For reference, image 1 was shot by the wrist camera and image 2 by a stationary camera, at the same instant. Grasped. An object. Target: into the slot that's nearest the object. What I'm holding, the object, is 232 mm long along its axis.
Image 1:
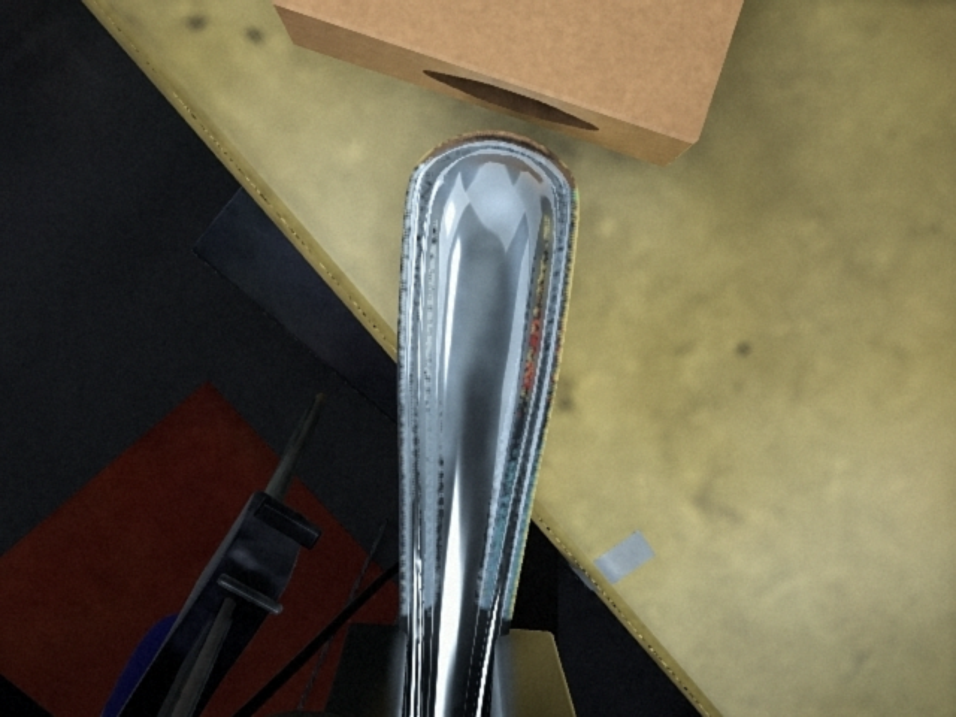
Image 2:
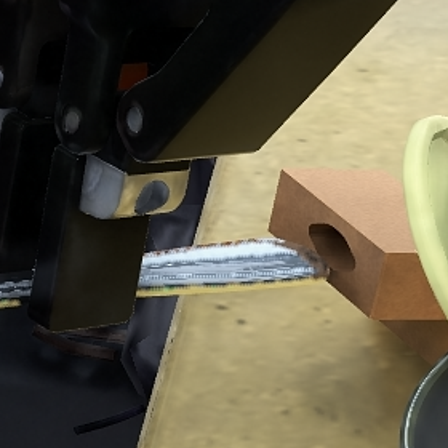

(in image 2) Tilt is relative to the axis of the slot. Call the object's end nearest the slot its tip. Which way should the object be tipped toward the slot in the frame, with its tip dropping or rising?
dropping

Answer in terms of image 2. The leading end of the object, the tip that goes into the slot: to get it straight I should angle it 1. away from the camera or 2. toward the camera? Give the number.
2

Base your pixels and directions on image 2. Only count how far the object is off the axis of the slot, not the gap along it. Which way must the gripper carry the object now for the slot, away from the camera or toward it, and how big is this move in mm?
Toward the camera, 1.2 mm.

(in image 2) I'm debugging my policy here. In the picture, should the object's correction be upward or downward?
Upward

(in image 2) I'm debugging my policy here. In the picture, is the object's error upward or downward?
Downward

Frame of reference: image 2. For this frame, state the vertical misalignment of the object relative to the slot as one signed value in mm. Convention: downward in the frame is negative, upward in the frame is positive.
-2.4 mm
